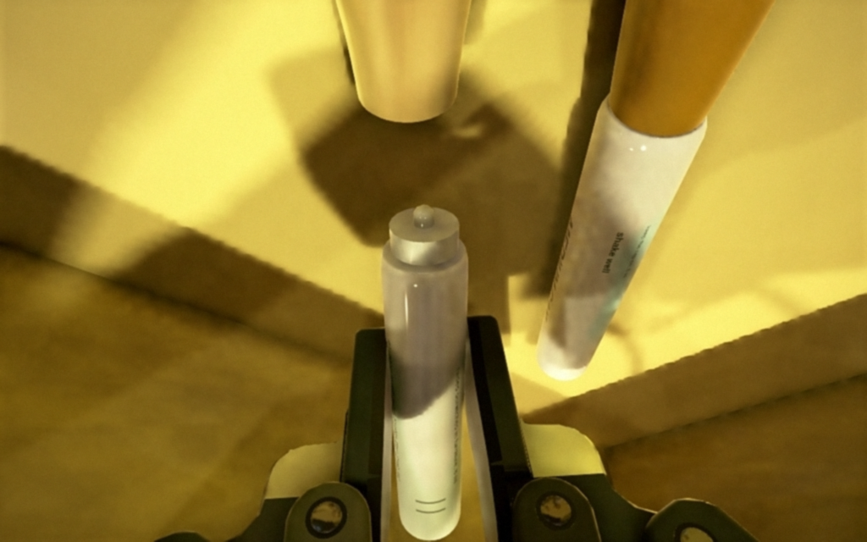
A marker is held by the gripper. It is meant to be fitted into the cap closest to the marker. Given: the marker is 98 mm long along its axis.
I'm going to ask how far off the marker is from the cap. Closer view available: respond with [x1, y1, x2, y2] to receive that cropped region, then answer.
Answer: [200, 20, 640, 460]
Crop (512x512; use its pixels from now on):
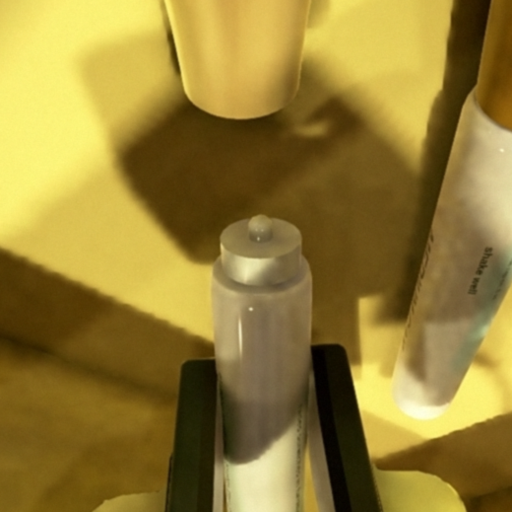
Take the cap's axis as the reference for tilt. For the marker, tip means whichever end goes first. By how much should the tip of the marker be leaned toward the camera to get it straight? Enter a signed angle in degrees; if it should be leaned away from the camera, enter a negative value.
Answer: 19°
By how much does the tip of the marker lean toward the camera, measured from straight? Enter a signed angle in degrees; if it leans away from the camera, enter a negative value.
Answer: -19°
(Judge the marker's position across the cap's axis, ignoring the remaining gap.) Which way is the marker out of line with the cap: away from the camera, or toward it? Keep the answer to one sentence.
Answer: It is out of line toward the camera.
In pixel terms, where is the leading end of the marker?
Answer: [260, 216]
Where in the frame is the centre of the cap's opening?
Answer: [241, 83]
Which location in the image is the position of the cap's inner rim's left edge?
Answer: [189, 84]
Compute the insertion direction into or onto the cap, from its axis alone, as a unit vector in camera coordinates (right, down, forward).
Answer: [0.01, -0.58, -0.82]
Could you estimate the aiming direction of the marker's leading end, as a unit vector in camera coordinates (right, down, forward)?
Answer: [-0.01, -0.81, -0.58]
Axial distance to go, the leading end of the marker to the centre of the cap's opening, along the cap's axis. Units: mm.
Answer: 18.8 mm
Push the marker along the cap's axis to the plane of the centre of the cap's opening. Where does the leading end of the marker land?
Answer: [259, 110]
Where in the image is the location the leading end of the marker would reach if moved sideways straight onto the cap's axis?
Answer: [245, 190]
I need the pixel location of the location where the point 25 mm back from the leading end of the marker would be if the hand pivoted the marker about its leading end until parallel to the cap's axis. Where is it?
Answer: [261, 309]
